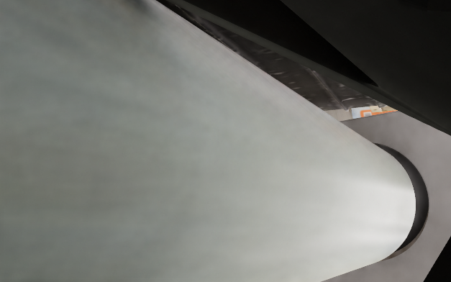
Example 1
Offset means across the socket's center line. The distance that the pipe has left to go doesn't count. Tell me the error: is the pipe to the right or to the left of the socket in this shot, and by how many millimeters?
To the left, 6.5 millimeters
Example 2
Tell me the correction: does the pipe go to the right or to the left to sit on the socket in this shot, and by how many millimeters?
To the right, 6.5 millimeters
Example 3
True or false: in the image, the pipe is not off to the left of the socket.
False
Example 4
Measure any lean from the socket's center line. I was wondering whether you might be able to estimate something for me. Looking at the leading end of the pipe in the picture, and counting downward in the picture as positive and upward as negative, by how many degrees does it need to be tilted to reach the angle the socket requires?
-9°
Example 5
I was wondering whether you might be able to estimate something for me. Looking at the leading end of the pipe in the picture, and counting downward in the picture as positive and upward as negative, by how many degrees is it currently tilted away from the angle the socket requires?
+9°
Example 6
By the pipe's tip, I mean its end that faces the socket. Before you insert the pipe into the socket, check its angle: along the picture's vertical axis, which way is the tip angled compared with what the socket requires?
Down
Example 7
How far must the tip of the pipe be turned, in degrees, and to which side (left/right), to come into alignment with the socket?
7 degrees, left
